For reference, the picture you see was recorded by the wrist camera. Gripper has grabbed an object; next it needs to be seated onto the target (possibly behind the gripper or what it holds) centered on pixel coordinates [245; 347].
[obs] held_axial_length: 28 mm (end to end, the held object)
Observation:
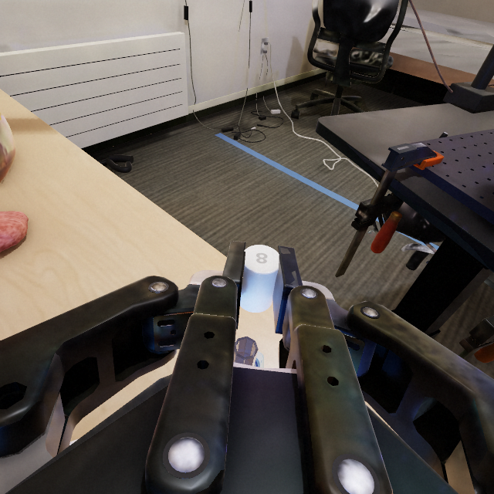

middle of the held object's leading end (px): (254, 297)
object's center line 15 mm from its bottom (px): (258, 277)
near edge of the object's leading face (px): (251, 312)
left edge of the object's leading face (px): (236, 293)
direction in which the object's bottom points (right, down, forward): [-0.10, 0.71, 0.70]
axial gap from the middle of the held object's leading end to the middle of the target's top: 33.4 mm
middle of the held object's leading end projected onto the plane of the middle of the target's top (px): (248, 332)
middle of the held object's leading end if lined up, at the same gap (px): (252, 313)
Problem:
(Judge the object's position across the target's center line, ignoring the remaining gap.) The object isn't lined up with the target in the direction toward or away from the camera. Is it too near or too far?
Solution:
Too far
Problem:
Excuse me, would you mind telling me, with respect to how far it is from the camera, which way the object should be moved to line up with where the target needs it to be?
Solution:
Nearer the camera
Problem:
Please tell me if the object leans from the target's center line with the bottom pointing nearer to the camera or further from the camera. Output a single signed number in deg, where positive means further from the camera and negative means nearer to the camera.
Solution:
-1
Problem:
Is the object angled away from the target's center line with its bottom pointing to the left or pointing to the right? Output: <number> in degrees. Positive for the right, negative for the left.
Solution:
0
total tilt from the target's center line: 1°
